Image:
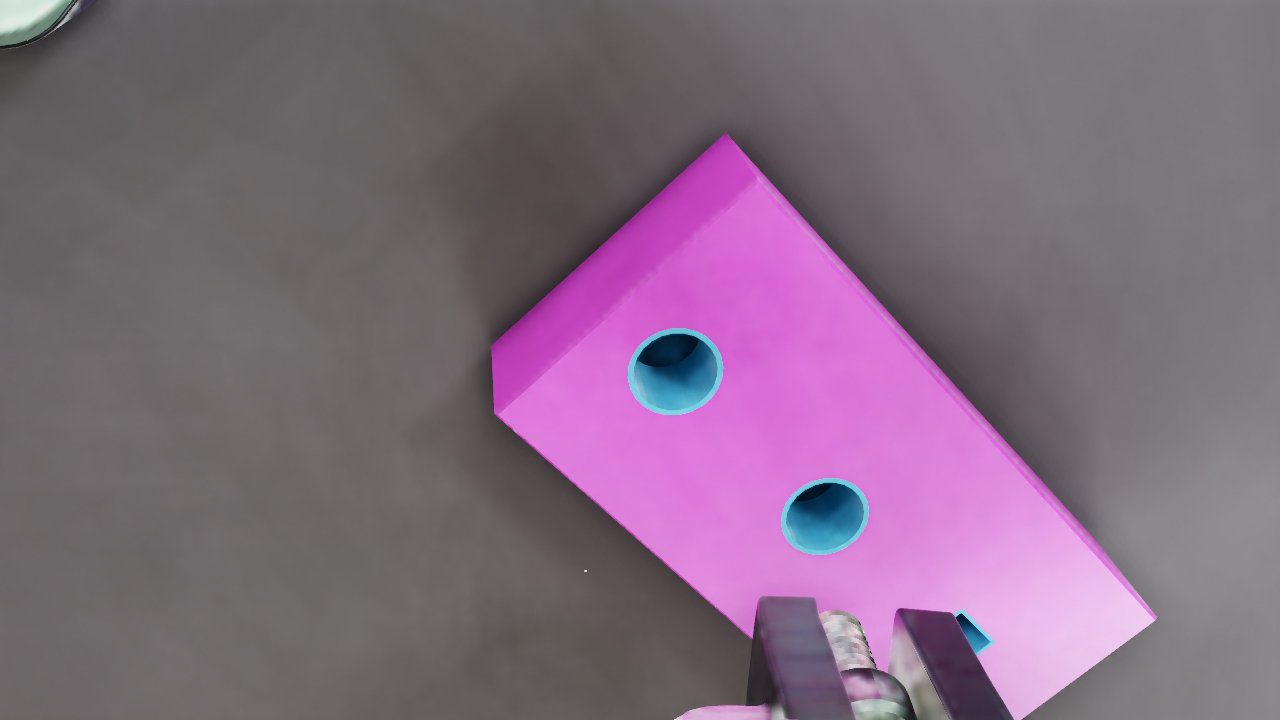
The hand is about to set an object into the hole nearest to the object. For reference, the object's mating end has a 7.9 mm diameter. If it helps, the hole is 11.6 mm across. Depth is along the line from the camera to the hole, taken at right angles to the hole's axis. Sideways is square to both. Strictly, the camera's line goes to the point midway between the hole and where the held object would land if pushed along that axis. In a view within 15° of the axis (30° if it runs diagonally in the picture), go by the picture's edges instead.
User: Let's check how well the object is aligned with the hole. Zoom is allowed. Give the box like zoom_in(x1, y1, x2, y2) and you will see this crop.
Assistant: zoom_in(560, 340, 940, 720)
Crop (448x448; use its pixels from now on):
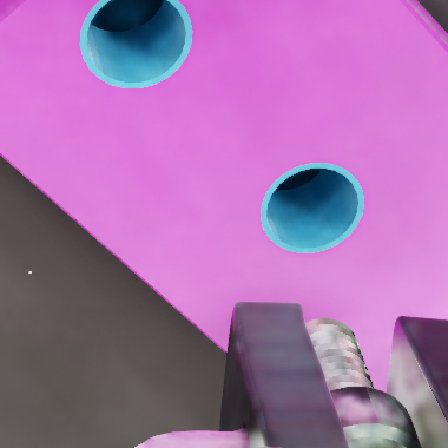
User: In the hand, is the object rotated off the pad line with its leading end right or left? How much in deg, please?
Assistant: left, 2°
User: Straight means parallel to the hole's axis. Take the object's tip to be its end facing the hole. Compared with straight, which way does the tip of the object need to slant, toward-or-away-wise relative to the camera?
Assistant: Toward the camera
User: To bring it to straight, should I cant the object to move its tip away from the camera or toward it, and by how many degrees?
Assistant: Tip toward the camera, 6°
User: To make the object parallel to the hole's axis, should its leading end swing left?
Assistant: yes
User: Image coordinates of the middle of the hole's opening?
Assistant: (312, 208)
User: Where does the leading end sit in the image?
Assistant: (321, 349)
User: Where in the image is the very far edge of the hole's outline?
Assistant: (327, 243)
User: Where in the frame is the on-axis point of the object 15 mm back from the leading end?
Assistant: (348, 431)
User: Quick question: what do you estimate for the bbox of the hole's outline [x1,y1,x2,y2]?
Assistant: [266, 168, 358, 248]
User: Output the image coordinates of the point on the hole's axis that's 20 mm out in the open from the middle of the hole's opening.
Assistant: (356, 302)
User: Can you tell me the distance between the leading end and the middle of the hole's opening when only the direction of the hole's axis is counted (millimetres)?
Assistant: 25.5 mm
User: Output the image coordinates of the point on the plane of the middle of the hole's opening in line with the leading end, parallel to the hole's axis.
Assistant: (270, 224)
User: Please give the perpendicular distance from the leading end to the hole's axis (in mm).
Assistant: 5.6 mm
